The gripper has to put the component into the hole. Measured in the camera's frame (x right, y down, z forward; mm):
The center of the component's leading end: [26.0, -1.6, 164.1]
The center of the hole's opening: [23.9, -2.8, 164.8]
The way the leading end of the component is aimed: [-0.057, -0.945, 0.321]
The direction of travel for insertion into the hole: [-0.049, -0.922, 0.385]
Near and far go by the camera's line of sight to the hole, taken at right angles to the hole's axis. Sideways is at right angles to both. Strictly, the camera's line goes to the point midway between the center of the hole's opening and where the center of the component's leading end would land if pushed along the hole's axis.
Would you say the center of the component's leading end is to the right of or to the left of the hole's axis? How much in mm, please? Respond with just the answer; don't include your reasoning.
2 mm right

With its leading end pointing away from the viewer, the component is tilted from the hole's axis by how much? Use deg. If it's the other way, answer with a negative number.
-4

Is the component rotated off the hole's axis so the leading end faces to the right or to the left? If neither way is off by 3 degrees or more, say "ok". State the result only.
ok
